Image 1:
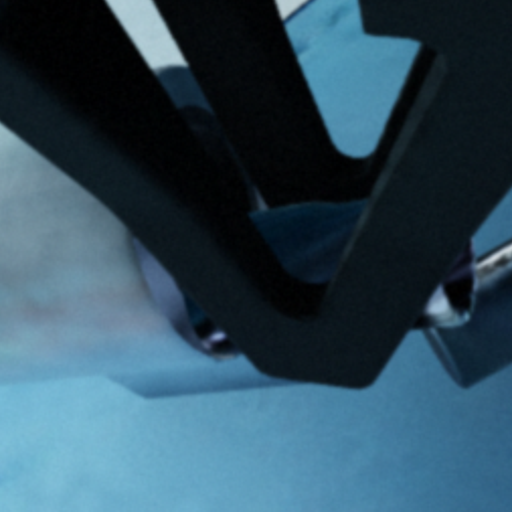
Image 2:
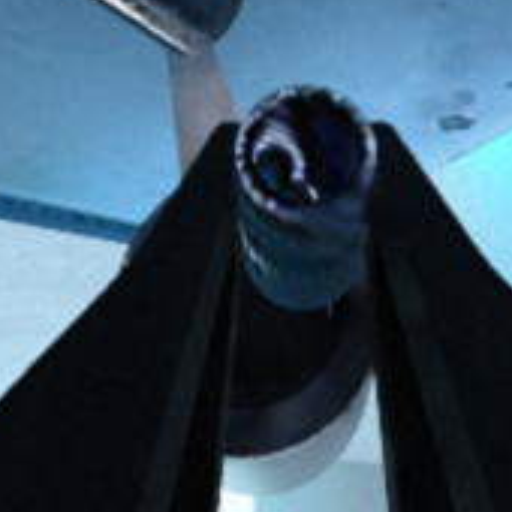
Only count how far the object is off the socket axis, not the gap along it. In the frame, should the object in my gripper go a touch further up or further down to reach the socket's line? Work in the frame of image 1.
up
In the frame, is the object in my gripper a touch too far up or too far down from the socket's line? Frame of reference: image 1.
down
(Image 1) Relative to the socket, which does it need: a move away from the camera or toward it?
away
